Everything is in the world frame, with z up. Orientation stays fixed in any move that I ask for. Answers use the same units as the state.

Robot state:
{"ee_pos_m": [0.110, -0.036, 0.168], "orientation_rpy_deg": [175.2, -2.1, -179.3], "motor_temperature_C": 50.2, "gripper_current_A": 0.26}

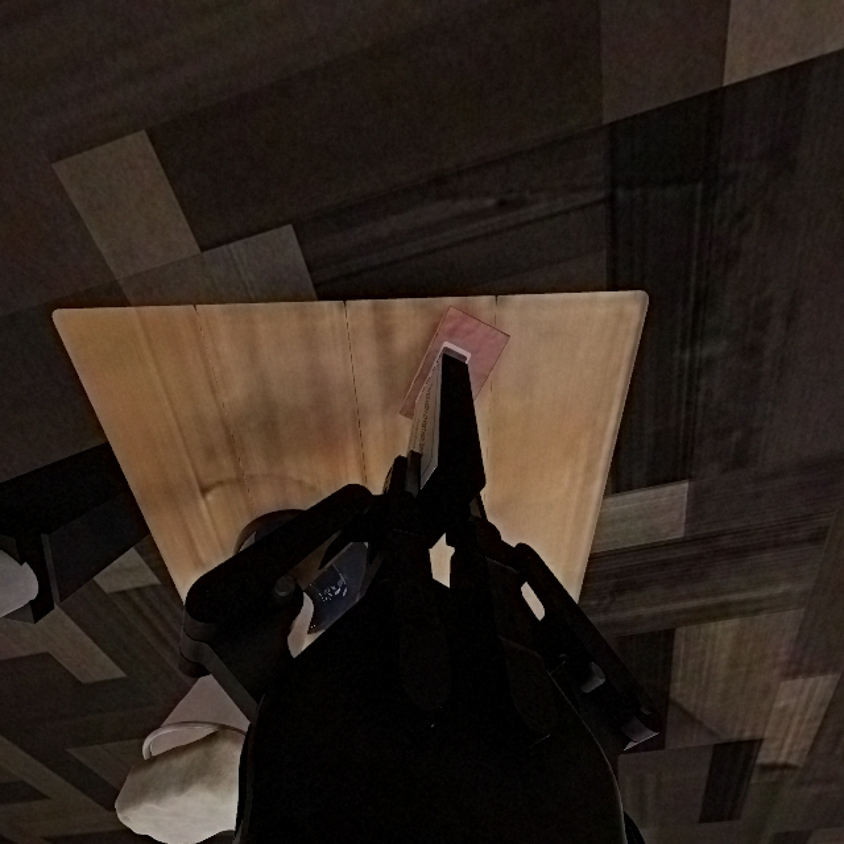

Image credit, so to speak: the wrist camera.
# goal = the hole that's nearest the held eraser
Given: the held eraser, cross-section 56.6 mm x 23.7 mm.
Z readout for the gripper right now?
0.168

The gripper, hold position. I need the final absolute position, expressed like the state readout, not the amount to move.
[0.110, -0.036, 0.168]
